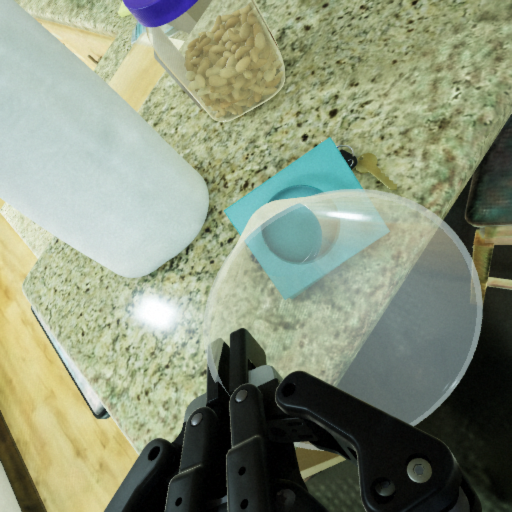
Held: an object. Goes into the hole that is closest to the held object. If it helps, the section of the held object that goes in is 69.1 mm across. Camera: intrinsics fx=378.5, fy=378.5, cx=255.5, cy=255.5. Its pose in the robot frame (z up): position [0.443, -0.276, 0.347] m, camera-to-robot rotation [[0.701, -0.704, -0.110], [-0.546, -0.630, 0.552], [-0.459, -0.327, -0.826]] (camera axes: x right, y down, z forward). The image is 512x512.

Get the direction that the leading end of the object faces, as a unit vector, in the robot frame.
[0.02, 0.72, -0.69]
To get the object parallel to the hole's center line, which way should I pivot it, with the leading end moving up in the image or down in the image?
down
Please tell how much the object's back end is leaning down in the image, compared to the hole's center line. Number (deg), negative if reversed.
5.8
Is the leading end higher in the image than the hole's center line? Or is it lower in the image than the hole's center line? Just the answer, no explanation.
lower
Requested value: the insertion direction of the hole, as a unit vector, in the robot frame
[0.00, 0.63, -0.78]
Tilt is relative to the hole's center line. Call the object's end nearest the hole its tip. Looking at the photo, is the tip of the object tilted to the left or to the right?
To the left.
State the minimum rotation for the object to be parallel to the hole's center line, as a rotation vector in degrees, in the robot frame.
[-7, 1, 1]
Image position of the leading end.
(282,238)
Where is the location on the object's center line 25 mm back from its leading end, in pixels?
(286,244)
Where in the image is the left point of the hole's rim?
(260,225)
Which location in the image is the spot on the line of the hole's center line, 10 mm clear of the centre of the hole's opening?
(301,226)
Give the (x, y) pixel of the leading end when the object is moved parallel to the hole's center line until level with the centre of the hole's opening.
(282,237)
